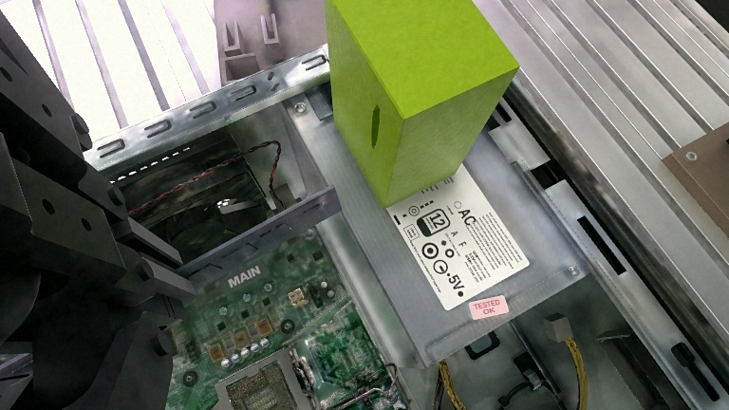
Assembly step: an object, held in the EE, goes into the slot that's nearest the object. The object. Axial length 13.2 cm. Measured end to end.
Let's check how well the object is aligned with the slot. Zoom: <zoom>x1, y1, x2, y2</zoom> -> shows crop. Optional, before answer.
<zoom>80, 0, 470, 390</zoom>
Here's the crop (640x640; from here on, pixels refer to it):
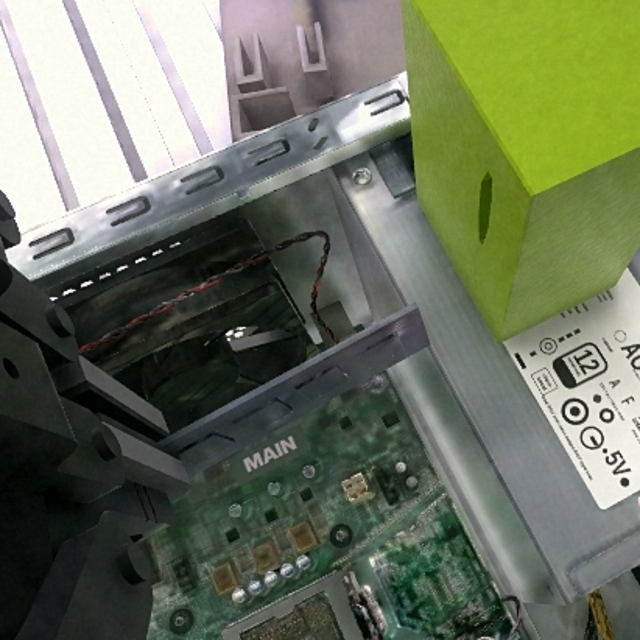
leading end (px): (423, 325)
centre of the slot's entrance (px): (484, 211)
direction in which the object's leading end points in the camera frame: [0.87, -0.48, 0.10]
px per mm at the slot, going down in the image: 4.9
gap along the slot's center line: 20.6 mm
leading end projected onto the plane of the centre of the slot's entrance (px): (508, 284)
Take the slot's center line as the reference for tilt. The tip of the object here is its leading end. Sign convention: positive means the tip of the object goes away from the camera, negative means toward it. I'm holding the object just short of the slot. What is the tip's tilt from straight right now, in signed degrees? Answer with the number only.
-4
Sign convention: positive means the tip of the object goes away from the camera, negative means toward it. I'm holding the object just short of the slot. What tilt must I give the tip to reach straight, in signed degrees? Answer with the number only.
4
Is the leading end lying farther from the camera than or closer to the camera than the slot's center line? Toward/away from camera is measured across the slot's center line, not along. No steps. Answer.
farther
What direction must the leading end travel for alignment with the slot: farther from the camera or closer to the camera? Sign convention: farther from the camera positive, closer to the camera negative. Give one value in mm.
-7.3
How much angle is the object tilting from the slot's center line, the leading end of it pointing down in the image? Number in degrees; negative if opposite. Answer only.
-3
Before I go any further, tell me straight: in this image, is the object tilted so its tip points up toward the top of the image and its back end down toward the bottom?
Yes
